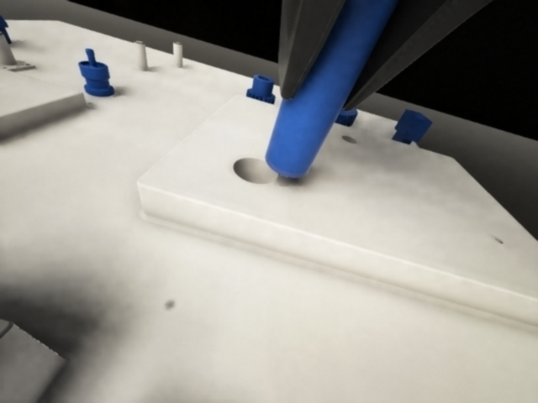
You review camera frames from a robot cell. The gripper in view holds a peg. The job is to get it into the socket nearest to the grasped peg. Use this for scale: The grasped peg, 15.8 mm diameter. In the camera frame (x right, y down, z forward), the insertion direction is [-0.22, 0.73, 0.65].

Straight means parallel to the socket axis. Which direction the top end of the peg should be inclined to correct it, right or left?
It should be inclined to the left.
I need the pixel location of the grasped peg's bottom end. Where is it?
(287, 162)
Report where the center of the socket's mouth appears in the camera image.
(256, 169)
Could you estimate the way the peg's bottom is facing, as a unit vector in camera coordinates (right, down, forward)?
[-0.25, 0.63, 0.74]
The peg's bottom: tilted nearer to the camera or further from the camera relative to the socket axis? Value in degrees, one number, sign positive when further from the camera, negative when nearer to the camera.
+7
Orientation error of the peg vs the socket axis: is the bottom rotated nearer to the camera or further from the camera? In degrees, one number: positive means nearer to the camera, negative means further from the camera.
-7
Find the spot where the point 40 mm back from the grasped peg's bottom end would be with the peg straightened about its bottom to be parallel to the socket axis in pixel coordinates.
(335, 12)
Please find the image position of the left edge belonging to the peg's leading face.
(265, 155)
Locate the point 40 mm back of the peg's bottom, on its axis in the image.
(346, 16)
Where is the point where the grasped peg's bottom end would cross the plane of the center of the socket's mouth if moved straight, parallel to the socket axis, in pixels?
(281, 180)
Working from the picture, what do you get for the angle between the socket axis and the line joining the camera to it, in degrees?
57 degrees
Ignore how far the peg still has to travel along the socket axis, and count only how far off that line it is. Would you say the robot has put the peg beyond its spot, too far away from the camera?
No
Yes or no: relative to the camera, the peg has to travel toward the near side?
No
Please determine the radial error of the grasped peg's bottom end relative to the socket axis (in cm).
1.0 cm
